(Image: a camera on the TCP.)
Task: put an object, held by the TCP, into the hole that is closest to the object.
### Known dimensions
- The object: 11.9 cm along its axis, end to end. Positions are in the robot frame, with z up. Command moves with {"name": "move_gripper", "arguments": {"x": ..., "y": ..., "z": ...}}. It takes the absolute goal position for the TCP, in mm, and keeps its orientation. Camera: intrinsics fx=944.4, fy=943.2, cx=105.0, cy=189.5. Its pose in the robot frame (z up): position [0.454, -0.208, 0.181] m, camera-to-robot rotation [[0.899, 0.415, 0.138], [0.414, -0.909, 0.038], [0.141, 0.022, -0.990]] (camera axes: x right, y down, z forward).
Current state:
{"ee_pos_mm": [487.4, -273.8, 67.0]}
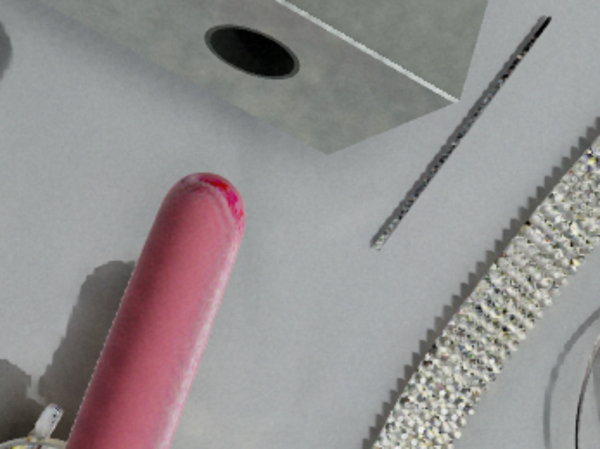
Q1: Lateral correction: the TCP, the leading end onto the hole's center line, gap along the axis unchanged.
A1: {"name": "move_gripper", "arguments": {"x": 485.3, "y": -273.4, "z": 68.3}}
